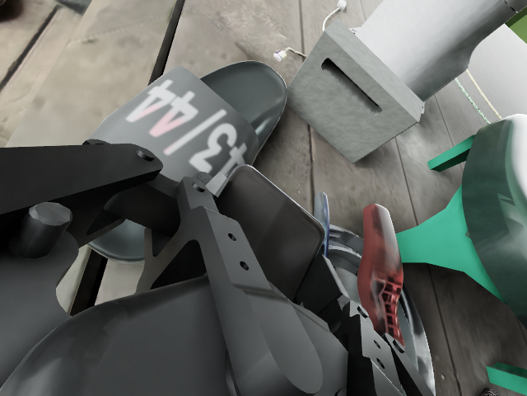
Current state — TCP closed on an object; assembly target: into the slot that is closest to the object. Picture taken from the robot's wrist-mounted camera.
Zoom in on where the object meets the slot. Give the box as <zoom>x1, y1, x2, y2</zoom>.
<zoom>217, 30, 527, 340</zoom>
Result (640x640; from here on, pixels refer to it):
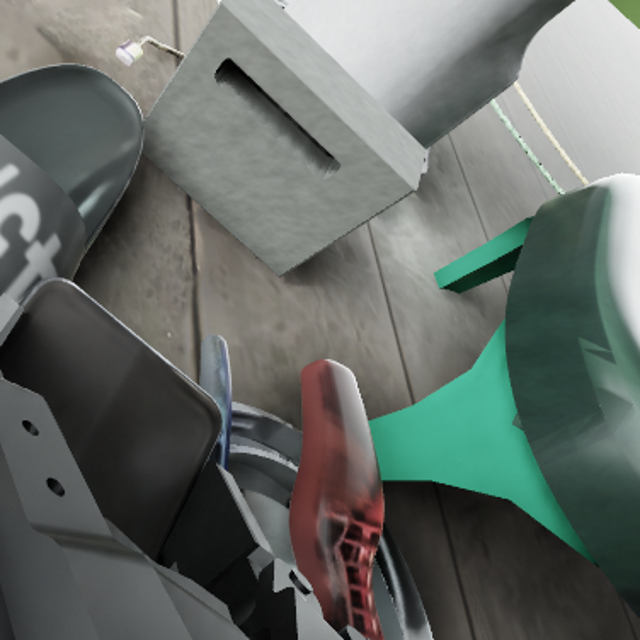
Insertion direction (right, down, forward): [0.49, -0.69, 0.52]
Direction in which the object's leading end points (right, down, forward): [0.52, -0.77, 0.37]
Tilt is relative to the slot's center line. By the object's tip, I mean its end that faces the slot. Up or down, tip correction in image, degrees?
Down 10°
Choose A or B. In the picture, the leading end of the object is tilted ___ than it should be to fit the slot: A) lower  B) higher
B
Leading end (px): (142, 343)
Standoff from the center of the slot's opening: 152 mm
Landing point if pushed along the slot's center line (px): (283, 123)
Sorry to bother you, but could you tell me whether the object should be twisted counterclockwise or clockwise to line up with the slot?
Counterclockwise
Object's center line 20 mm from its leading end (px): (108, 396)
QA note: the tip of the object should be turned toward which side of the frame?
Left
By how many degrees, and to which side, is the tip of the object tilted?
2° to the right
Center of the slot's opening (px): (276, 121)
